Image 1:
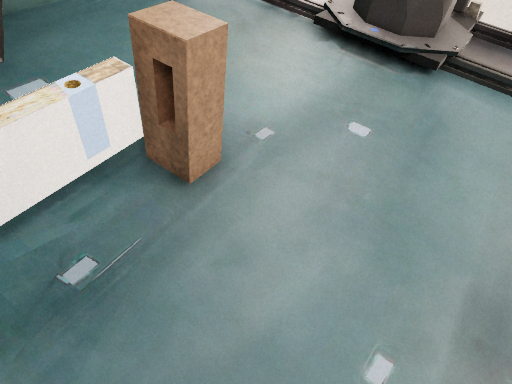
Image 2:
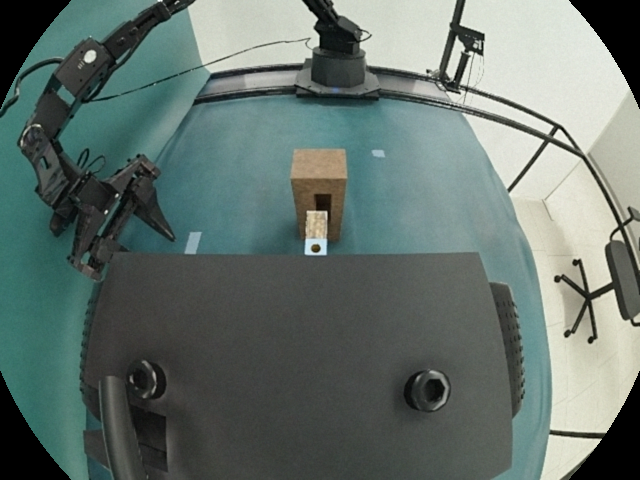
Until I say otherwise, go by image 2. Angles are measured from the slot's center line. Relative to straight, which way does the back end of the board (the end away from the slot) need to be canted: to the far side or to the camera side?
Camera side
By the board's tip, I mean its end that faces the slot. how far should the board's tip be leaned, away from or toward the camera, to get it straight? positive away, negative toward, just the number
+2°
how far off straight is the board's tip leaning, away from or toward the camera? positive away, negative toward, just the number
-2°
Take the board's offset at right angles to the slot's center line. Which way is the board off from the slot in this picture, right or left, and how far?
Left, 5.3 mm
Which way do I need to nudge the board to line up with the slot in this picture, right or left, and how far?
Right, 5.3 mm
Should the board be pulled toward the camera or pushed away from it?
pushed
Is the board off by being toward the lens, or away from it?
Toward the lens, 8.4 mm.
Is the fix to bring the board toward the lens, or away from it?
Away from the lens, 8.4 mm.
